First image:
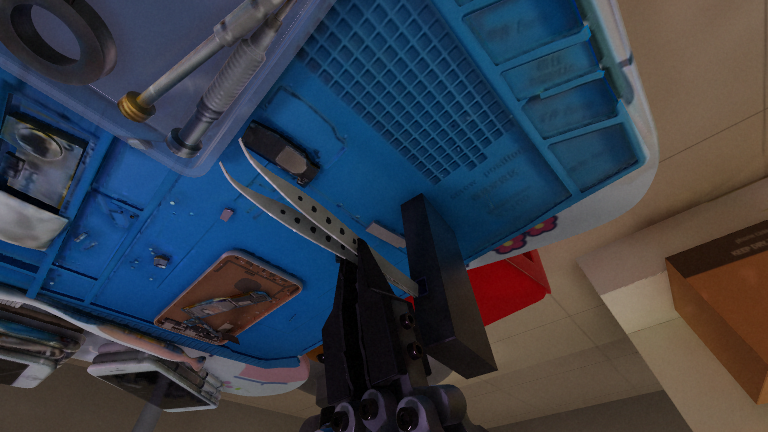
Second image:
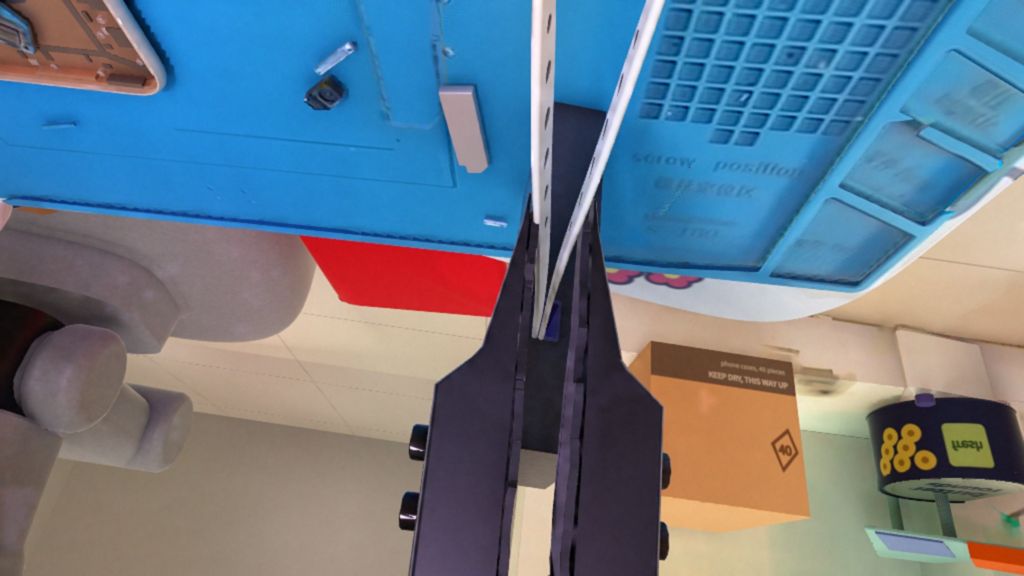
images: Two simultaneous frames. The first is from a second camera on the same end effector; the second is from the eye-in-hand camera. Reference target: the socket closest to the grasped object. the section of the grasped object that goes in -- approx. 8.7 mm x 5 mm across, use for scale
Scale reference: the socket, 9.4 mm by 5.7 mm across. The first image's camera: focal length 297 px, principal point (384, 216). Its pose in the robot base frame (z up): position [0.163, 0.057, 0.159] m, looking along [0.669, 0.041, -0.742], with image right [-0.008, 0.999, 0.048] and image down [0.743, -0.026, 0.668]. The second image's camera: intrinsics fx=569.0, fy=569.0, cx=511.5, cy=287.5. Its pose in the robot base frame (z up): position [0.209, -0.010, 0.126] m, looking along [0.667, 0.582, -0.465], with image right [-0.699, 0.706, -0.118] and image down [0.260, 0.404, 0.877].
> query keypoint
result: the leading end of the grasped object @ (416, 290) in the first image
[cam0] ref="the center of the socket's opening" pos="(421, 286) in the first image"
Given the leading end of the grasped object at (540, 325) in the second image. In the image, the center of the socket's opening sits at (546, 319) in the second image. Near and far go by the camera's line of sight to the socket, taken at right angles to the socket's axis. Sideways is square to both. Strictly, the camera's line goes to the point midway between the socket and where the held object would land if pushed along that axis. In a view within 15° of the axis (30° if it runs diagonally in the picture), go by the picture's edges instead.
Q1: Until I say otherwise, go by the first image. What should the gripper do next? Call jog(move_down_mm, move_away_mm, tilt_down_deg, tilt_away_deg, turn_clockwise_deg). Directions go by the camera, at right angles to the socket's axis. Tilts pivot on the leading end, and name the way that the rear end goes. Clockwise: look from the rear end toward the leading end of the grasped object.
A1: jog(-3.6, 1.9, -4, -5, -7)

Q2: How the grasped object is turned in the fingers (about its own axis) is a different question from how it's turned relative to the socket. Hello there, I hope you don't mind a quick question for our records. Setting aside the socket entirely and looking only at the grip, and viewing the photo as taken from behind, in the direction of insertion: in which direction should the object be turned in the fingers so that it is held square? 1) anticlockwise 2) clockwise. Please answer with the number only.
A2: 1

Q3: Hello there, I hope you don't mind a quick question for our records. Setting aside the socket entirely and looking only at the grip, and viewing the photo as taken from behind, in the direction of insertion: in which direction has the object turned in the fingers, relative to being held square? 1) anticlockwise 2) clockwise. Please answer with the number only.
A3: 2
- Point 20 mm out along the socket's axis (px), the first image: (401, 269)
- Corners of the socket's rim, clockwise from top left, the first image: (416, 281), (424, 277), (427, 292), (418, 296)
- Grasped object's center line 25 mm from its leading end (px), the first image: (384, 269)
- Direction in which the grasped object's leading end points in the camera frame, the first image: [0.67, 0.55, 0.50]
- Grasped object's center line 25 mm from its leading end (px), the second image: (550, 272)
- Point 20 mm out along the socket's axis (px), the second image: (564, 282)
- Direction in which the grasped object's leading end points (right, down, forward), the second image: [-0.04, 0.49, 0.87]
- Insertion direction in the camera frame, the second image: [-0.14, 0.45, 0.88]
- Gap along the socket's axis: 3.4 mm
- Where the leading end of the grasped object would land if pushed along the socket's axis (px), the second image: (537, 330)
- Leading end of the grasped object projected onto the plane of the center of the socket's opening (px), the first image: (419, 293)

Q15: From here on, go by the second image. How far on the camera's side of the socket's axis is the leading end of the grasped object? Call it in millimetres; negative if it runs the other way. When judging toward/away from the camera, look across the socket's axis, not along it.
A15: 4.0
